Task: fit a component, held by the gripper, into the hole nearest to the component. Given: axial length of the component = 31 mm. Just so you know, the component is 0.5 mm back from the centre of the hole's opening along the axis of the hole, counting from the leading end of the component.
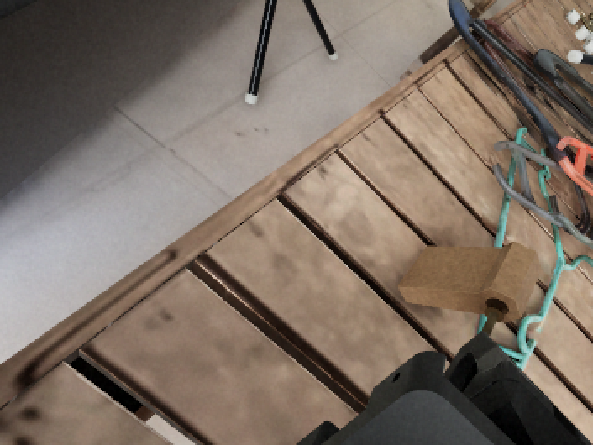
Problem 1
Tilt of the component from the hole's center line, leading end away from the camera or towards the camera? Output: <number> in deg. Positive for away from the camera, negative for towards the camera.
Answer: 5
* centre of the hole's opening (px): (497, 306)
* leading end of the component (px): (496, 310)
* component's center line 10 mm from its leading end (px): (489, 325)
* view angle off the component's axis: 52°
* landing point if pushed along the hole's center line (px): (496, 309)
